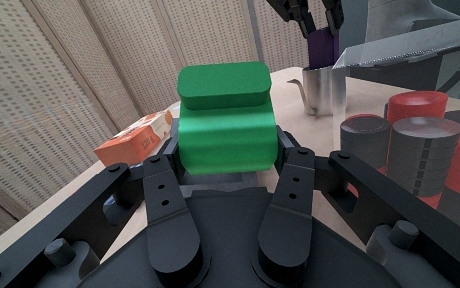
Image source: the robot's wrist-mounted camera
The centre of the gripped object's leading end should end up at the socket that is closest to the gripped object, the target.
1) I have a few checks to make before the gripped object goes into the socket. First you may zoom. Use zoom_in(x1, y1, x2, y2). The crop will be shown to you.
zoom_in(120, 60, 310, 250)
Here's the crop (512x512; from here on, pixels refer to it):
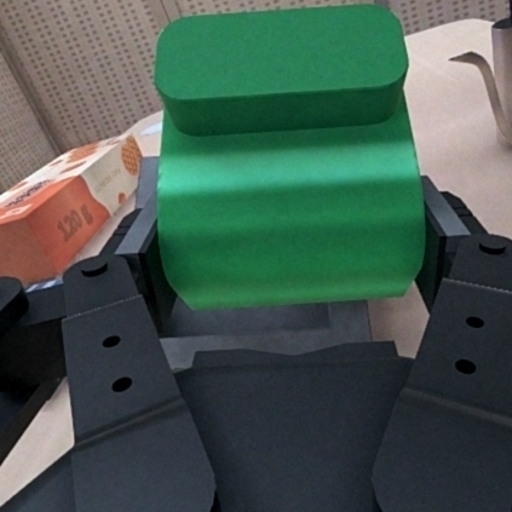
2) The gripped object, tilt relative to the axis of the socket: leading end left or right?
Right
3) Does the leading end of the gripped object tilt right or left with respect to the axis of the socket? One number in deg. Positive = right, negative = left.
2
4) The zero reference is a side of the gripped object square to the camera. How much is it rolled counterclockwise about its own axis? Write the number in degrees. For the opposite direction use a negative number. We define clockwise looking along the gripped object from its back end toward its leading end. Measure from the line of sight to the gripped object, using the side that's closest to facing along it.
-2
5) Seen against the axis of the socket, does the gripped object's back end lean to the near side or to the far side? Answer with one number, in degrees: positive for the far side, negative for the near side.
-3
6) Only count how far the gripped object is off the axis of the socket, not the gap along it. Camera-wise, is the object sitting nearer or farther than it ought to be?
nearer
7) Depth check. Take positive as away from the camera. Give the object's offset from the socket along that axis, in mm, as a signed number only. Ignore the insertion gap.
-5.0
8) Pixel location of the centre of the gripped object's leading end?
[292, 208]
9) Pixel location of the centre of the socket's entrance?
[243, 252]
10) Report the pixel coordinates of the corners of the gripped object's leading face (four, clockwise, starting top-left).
[198, 135], [376, 123], [405, 297], [191, 311]
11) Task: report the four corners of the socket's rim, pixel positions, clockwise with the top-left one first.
[167, 188], [318, 179], [333, 327], [154, 338]
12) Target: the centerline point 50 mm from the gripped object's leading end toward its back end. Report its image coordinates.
[282, 105]
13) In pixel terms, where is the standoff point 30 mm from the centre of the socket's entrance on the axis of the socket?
[233, 213]
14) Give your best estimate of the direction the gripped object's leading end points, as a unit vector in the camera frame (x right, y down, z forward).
[0.03, 0.43, 0.90]
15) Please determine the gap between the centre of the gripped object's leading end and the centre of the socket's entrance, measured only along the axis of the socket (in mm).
36.1 mm
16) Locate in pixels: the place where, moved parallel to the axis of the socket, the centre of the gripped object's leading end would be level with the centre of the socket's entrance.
[294, 256]
